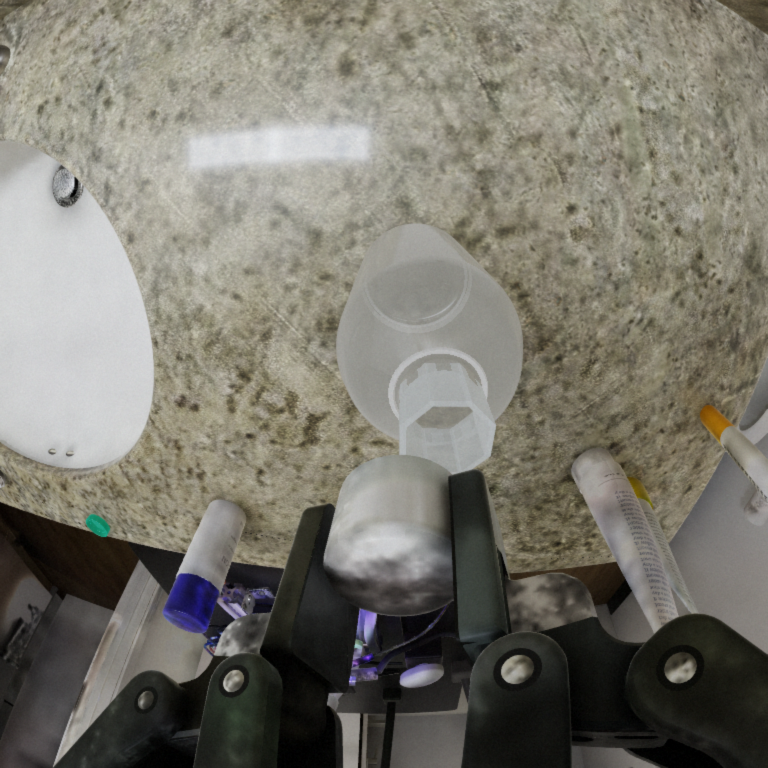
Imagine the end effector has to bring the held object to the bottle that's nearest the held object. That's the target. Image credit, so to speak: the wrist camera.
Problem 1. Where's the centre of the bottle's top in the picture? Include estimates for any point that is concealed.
[447, 441]
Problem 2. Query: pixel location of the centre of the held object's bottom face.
[401, 505]
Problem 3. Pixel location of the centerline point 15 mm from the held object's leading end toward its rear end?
[398, 555]
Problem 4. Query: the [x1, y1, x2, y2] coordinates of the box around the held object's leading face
[339, 454, 464, 546]
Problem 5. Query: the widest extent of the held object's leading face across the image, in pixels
125
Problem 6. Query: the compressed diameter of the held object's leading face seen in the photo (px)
91
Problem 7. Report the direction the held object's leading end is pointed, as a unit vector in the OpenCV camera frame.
[0.07, -0.43, 0.90]
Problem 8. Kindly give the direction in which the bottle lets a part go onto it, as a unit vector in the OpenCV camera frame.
[0.01, -0.49, 0.87]
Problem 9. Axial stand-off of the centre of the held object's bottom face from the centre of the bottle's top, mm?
9 mm
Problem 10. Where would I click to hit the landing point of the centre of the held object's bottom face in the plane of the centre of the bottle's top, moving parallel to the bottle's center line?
[400, 479]
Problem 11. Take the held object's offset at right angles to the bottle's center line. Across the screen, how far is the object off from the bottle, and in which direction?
12 mm to the left
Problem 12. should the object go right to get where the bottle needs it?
yes
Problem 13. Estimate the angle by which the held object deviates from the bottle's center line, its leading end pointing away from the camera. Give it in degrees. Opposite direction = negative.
4
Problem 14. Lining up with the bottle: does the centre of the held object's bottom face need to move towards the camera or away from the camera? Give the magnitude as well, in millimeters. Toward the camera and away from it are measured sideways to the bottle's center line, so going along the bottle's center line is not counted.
10 mm towards
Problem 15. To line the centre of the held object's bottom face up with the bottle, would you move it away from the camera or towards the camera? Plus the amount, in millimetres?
10 mm towards
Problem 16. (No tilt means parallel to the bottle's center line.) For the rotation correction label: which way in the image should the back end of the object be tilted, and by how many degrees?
Right, 3°
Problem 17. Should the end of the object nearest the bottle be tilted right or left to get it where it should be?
left
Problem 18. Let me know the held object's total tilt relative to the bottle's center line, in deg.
5
